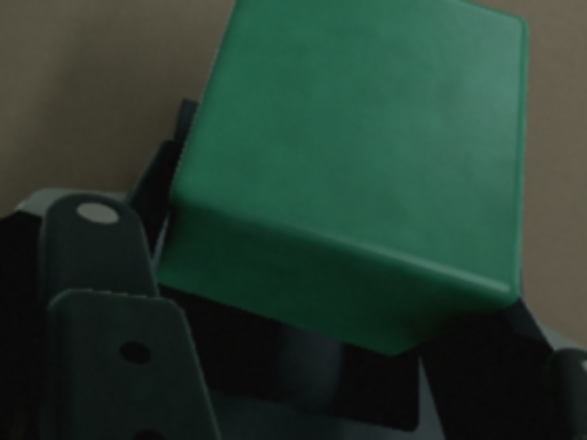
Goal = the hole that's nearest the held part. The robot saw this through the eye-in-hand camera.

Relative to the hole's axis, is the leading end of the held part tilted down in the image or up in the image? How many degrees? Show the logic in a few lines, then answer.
Leading end at [298, 201]
30 mm back along its center line: [338, 145]
If it were straight, that would be at [355, 140]
The difference has a component of 6.2 px down in the image
At about 5.15 px/mm, that's 6.2 / 5.15 = 1.2 mm
Its back end leans asin(1.2 / 30) = 2° that way, so its leading end points up in the image
=> 2° up

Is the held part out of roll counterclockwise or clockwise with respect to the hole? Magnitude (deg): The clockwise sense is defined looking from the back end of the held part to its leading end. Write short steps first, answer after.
Across its leading end, its midline runs from [187, 166] to [410, 236]
Matched to the hole, that would run from [184, 176] to [411, 226]
So it's rolled about 5° clockwise
=> 5° clockwise

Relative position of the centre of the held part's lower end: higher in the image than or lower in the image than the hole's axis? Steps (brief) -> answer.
Leading end at [298, 201], hole at [311, 278]
Gap along the axis ≈ 10.3 mm
Pushed straight in, it lands at [283, 218]
Its miss has a component of 57.5 px up in the image
Scale that way ≈ 4.54 px/mm
Offset = 57.5 / 4.54 = 12.7 mm
=> higher
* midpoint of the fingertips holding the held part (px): [305, 226]
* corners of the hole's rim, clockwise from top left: [219, 144], [419, 198], [418, 434], [173, 379]
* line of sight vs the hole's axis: 26°
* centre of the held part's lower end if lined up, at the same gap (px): [329, 264]
